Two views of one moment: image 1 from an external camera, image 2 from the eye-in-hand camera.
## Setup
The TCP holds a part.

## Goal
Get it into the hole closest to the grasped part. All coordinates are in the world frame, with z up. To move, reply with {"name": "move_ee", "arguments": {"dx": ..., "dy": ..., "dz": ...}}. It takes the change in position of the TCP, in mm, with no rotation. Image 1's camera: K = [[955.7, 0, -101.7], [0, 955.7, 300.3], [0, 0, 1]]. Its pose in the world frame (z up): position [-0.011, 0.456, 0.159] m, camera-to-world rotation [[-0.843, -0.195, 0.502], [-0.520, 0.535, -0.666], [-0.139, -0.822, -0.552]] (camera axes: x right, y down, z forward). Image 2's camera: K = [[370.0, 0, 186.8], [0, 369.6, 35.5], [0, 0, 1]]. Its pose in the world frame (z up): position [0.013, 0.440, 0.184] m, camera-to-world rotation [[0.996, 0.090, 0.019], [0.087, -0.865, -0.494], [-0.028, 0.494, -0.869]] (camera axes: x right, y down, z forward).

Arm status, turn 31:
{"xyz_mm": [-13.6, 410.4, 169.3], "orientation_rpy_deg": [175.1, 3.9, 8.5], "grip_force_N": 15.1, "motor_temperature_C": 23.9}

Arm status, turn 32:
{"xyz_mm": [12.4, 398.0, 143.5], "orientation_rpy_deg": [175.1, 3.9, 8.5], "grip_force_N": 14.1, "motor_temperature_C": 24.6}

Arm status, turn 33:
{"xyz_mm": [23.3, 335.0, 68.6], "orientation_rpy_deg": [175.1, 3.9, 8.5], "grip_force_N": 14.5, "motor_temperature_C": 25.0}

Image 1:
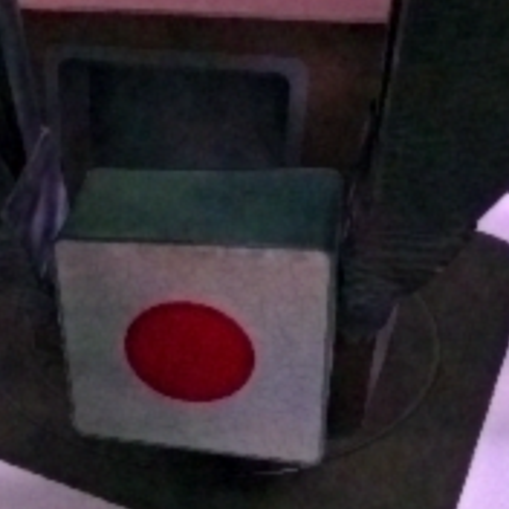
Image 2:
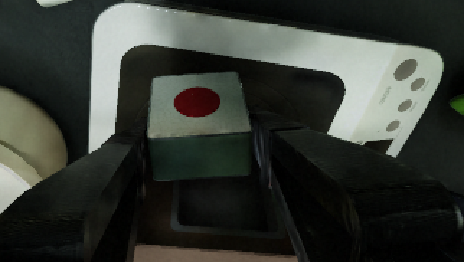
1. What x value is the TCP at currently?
23.3 mm

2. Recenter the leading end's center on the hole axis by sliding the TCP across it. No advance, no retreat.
{"name": "move_ee", "arguments": {"dx": 12.1, "dy": 0.0, "dz": 9.4}}

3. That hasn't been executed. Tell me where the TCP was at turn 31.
[-13.6, 410.4, 169.3]
